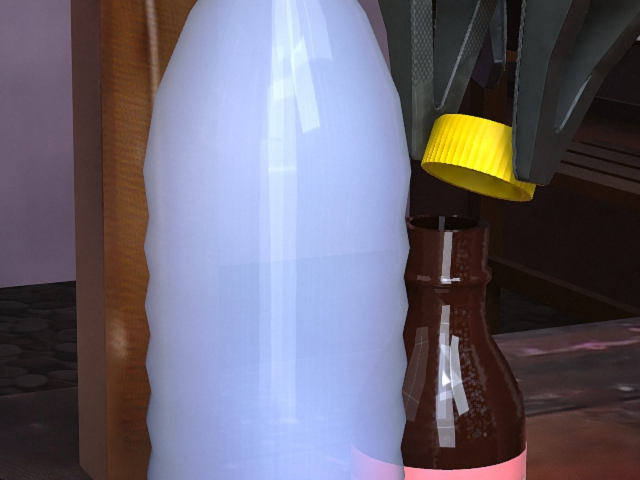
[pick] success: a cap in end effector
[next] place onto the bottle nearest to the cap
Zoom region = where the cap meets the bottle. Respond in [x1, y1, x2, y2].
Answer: [360, 50, 640, 330]
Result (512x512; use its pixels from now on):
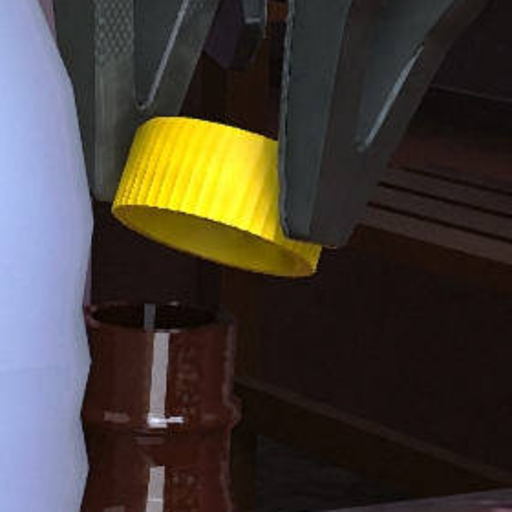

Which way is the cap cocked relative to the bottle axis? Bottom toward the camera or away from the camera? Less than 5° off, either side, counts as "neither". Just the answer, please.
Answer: Toward

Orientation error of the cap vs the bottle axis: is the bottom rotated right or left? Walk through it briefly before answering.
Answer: Bottom at [212, 241]
10 mm back along its center line: [232, 177]
If it were straight, that would be at [214, 174]
The difference has a component of 18.2 px right
At about 6.83 px/mm, that's 18.2 / 6.83 = 2.7 mm
Its upper end leans asin(2.7 / 10) = 16° that way, so its bottom points left
Answer: Left

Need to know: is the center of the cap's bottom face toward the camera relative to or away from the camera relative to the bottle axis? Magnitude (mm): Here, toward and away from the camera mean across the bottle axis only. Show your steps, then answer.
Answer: Bottom at [212, 241], bottle at [153, 316]
Gap along the axis ≈ 13.5 mm
Pushed straight on, it lands at [210, 330]
Its miss has a component of 12.9 px toward the camera
Scale that way ≈ 1.33 px/mm
Offset = 12.9 / 1.33 = 9.7 mm
Answer: Toward, 9.7 mm

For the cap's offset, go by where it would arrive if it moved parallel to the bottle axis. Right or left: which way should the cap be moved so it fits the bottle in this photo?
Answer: left

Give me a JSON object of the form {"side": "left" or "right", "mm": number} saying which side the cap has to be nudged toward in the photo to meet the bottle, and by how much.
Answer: {"side": "left", "mm": 8.5}

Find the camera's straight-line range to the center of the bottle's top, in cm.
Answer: 46.8 cm

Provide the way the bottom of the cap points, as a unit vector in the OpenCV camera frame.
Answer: [-0.30, 0.94, -0.13]

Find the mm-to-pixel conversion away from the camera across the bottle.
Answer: 1.3

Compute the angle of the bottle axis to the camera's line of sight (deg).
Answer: 79°

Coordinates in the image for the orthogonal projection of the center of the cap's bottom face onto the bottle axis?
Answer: [155, 228]

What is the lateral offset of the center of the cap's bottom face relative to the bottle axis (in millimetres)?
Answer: 12.9 mm
